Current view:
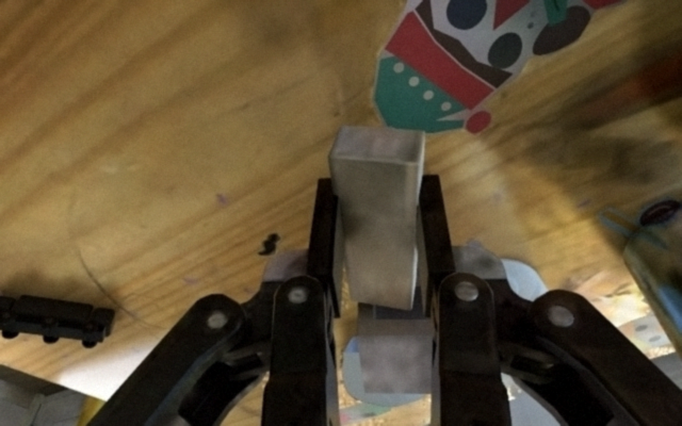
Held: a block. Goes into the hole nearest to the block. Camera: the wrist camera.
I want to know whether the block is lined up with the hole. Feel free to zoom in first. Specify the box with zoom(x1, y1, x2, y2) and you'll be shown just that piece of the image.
zoom(220, 50, 550, 380)
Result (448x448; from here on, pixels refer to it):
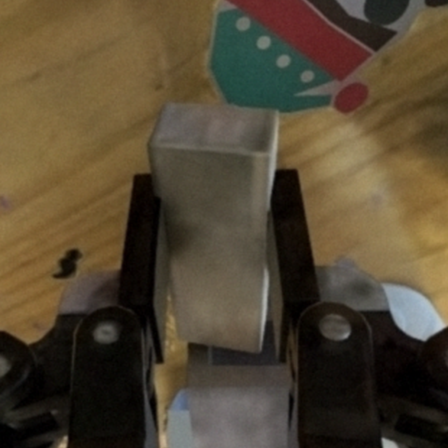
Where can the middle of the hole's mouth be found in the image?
[251, 342]
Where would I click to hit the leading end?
[222, 326]
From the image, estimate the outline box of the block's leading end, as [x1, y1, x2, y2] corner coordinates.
[176, 299, 266, 354]
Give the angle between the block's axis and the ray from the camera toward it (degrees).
32°
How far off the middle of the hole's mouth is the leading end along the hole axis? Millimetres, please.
4.1 mm
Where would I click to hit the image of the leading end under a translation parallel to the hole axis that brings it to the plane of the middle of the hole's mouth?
[222, 333]
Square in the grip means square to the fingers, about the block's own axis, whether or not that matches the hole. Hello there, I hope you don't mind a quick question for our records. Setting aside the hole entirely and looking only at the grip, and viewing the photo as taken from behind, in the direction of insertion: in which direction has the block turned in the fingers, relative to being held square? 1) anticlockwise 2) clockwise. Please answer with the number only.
2
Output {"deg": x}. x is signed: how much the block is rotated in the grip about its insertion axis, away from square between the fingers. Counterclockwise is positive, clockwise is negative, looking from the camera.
{"deg": -11}
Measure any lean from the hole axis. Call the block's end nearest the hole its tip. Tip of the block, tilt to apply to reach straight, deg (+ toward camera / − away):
4°
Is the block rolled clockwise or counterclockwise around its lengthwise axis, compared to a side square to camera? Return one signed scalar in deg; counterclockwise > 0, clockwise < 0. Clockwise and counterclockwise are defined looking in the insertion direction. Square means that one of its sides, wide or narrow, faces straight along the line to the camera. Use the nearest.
-12
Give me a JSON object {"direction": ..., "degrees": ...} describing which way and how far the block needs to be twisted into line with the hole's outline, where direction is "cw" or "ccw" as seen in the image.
{"direction": "ccw", "degrees": 11}
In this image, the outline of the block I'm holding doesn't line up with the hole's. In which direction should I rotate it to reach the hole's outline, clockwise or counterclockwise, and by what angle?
Counterclockwise, 11°.
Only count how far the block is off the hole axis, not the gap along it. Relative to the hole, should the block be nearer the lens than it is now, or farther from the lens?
Nearer
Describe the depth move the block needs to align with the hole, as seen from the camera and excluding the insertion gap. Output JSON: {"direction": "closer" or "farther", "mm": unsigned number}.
{"direction": "closer", "mm": 3.0}
